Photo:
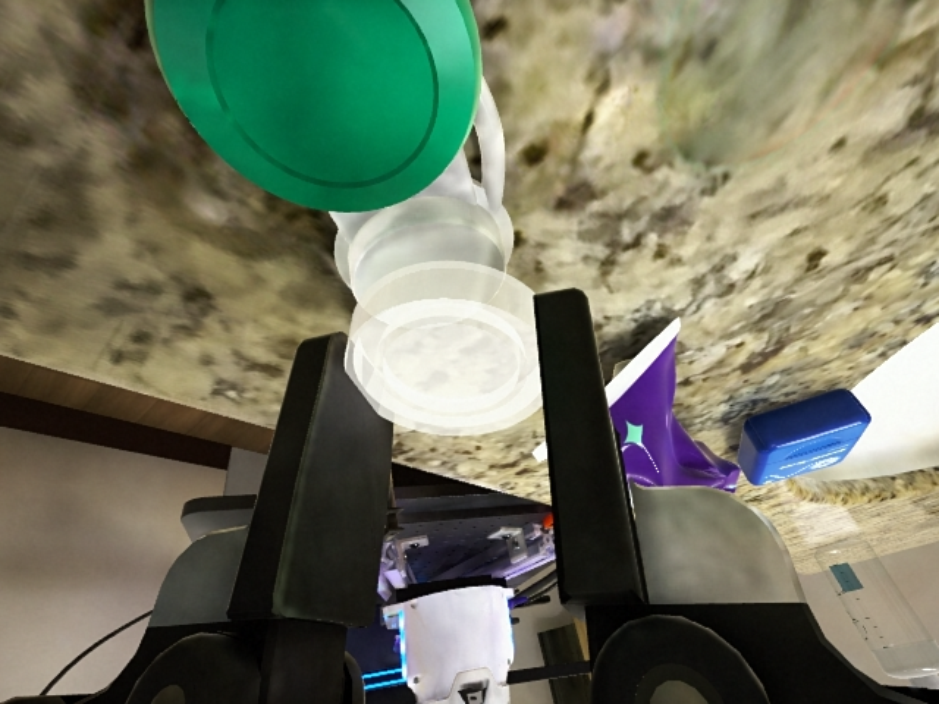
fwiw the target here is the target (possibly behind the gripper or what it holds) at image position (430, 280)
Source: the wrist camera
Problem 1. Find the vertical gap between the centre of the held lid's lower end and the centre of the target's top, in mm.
12.4 mm

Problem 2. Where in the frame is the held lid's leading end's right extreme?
(555, 337)

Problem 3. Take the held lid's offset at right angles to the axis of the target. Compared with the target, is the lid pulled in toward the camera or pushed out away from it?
Pushed out

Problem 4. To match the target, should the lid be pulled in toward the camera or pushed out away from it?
Pulled in

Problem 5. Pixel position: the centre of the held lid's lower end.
(453, 342)

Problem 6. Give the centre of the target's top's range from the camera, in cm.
7.8 cm

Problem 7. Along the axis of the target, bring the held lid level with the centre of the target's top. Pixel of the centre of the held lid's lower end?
(442, 288)

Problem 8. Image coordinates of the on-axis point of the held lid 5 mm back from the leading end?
(451, 366)

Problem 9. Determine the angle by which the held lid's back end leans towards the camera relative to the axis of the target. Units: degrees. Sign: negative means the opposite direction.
6.2

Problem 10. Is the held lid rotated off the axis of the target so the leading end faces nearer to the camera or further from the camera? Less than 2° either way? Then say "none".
Further

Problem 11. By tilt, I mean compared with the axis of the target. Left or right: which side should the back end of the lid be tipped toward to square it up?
Right

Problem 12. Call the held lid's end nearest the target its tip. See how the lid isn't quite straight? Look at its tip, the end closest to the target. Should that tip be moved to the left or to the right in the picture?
Left

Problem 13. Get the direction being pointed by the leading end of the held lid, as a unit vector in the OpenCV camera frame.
[0.02, -0.73, 0.68]
